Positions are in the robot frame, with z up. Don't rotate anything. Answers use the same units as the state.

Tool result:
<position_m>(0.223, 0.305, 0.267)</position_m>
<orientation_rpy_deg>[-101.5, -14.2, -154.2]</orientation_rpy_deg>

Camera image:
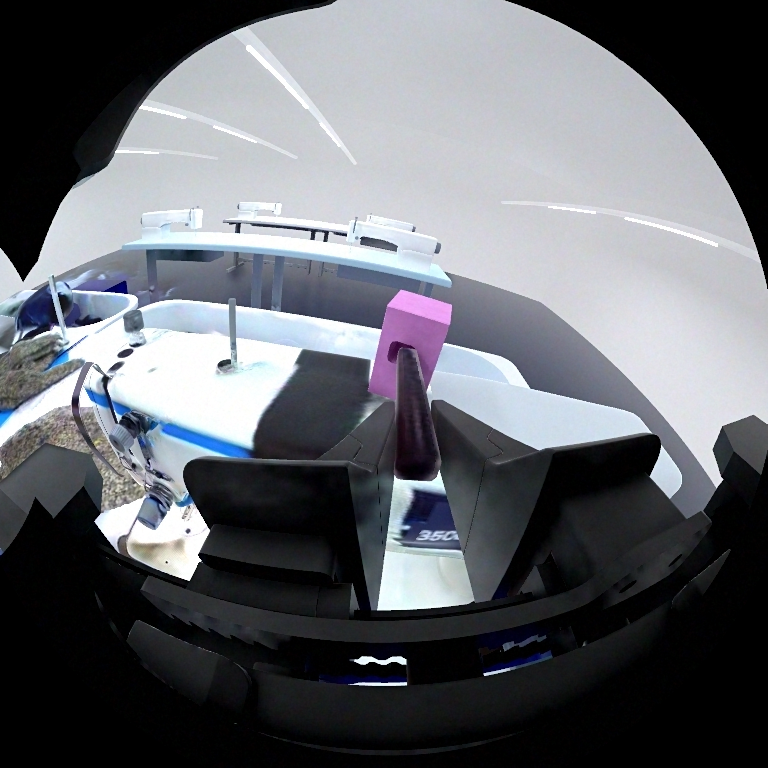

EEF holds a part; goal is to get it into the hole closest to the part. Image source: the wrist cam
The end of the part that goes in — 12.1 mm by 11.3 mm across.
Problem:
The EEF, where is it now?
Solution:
(0.223, 0.305, 0.267)
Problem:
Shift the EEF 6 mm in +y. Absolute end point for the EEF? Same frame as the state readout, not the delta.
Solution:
(0.223, 0.311, 0.267)
